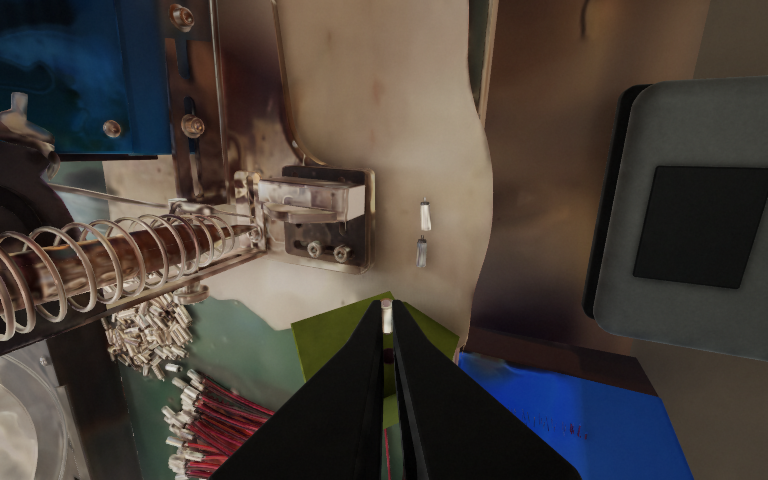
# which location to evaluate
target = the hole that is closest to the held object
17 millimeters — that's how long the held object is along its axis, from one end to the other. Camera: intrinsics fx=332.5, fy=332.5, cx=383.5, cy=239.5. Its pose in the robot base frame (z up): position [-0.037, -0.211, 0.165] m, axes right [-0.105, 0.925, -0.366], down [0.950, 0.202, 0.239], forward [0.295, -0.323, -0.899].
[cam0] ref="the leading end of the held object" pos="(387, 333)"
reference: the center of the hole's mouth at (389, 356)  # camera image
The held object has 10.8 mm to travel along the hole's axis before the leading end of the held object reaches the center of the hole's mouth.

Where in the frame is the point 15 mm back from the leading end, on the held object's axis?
(386, 306)

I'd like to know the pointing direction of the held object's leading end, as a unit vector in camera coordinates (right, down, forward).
[0.04, 0.78, 0.63]

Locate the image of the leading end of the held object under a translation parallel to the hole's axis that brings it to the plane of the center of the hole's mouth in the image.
(388, 351)

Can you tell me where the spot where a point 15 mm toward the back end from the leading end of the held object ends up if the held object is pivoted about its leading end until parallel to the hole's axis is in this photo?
(386, 305)

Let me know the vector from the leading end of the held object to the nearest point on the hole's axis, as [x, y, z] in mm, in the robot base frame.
[0.6, 1.0, 1.5]

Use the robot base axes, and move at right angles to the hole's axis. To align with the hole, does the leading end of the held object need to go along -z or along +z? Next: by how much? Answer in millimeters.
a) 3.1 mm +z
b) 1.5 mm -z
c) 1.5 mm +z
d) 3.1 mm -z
c

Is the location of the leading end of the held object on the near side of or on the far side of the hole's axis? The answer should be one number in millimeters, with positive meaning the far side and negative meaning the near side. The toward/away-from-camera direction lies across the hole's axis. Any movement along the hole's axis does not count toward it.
1.8

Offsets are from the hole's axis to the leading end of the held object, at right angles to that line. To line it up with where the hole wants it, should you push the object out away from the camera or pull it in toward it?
Pull in

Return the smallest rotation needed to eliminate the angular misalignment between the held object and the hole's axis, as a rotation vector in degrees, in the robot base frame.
[0, -2, 1]

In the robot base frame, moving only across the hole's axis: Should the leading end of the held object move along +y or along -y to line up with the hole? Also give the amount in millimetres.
+y, 1.0 mm

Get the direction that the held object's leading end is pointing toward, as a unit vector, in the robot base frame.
[0.92, -0.01, -0.39]
